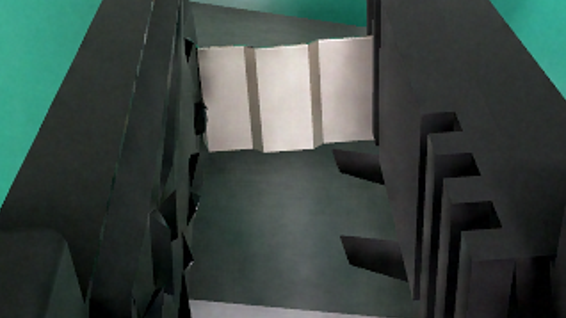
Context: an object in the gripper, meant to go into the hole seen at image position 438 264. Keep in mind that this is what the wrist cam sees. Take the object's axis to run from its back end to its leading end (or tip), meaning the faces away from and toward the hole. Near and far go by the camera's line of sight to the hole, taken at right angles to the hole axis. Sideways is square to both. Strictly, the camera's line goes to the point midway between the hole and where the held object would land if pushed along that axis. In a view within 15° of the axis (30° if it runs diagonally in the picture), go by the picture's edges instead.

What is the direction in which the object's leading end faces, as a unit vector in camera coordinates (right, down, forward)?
[0.06, 0.91, 0.40]
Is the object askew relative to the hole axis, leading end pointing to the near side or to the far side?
Near side
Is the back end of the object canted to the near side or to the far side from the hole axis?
Far side
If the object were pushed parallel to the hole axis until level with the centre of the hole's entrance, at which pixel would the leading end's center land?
(281, 192)
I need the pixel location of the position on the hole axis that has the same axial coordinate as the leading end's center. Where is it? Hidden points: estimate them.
(463, 216)
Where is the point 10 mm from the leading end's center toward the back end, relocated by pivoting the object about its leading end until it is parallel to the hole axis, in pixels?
(319, 59)
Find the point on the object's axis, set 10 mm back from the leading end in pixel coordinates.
(289, 42)
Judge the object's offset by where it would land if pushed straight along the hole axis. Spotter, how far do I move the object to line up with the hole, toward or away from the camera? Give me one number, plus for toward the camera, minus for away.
+0.8 mm
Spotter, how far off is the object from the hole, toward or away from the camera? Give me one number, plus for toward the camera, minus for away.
-0.8 mm
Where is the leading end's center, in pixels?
(295, 142)
